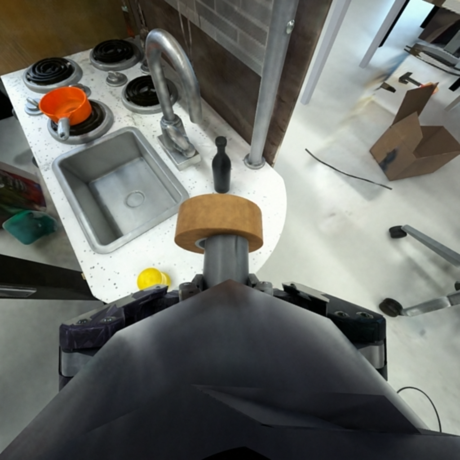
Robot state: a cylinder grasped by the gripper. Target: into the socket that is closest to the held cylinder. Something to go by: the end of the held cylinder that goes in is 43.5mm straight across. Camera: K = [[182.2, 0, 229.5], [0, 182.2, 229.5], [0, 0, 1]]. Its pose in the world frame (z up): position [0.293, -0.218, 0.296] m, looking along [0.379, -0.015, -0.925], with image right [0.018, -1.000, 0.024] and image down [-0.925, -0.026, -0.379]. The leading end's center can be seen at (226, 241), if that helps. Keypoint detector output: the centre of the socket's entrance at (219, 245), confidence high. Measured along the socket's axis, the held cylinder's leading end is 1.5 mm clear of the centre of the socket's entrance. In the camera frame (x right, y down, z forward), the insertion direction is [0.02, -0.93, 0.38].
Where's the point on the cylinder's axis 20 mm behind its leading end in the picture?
(226, 261)

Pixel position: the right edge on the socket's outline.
(239, 245)

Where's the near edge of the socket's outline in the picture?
(219, 238)

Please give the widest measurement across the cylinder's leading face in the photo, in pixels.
43 px

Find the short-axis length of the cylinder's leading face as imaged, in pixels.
14 px

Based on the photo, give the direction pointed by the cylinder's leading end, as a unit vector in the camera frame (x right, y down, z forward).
[0.01, -0.92, 0.38]

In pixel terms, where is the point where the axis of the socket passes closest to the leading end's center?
(219, 246)

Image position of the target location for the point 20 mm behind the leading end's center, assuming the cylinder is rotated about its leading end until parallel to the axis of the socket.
(226, 261)

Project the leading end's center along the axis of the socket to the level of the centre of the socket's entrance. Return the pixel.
(226, 240)

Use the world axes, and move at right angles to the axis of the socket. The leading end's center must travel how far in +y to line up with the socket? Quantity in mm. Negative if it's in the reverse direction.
8.1

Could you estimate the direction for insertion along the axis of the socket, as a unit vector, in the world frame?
[1.00, 0.00, 0.00]

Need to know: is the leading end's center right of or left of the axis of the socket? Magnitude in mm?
Right, 7.8 mm

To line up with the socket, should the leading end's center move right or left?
Left

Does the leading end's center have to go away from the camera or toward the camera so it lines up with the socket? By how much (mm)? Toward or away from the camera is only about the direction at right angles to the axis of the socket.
Unclear from this view: probably between 11.0 mm away and 26.0 mm away. I'd look again from closer, or from another side.

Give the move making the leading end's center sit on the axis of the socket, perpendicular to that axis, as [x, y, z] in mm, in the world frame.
[0.0, 8.1, -16.3]

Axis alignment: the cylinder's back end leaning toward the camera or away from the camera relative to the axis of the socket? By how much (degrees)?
Toward, 0.3°

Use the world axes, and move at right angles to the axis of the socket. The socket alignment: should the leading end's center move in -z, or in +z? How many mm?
Hard to tell from this view: probably between 28.0 mm -z and 13.0 mm -z. A closer look or another angle would help.

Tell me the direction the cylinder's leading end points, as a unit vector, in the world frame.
[1.00, 0.00, -0.01]

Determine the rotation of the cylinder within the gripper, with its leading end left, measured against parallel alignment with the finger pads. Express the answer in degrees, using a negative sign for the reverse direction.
-1.9
